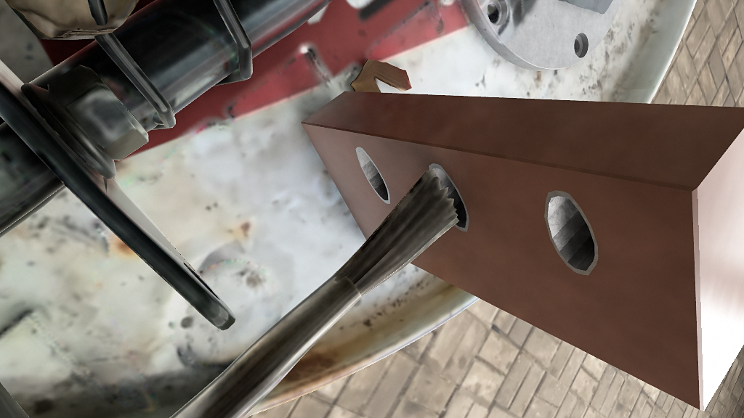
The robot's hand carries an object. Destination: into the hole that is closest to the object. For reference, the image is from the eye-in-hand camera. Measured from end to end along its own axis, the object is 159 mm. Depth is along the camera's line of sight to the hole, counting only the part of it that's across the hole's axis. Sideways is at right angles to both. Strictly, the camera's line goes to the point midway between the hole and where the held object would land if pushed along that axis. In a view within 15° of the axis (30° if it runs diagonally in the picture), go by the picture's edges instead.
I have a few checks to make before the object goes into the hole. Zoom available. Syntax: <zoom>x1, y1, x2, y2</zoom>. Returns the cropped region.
<zoom>250, 40, 600, 390</zoom>
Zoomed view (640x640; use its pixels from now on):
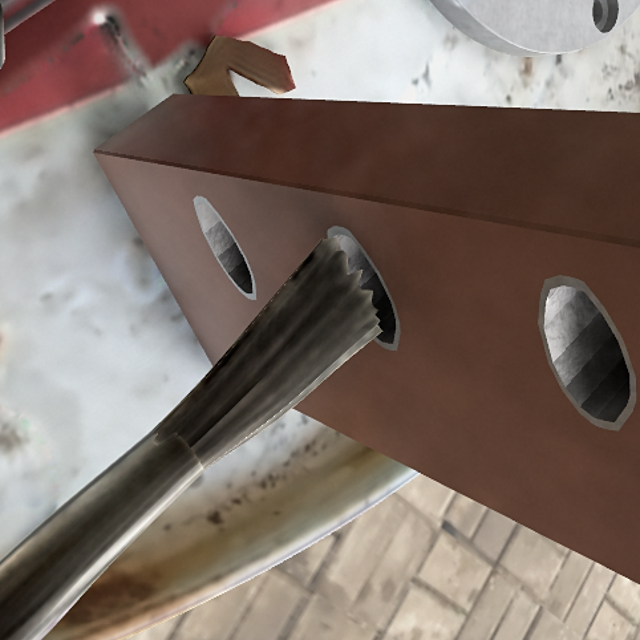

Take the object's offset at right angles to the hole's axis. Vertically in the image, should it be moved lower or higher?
Lower

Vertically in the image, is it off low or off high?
High

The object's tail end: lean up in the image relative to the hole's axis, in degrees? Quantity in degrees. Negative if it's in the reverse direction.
+1

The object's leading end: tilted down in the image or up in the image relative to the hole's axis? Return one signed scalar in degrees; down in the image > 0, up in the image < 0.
+1

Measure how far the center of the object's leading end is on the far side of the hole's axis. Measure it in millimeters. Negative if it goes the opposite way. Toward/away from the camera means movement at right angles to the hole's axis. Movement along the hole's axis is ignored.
-3.7

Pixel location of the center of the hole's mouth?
(365, 291)

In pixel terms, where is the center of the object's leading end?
(357, 282)

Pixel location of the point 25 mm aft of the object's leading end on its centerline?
(214, 409)

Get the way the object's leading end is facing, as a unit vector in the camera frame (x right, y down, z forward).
[0.72, -0.60, 0.34]

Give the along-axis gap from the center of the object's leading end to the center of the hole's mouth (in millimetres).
1.9

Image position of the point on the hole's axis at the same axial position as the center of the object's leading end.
(355, 300)

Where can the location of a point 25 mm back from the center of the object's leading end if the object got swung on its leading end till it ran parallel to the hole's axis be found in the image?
(215, 411)

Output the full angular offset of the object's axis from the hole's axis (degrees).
1
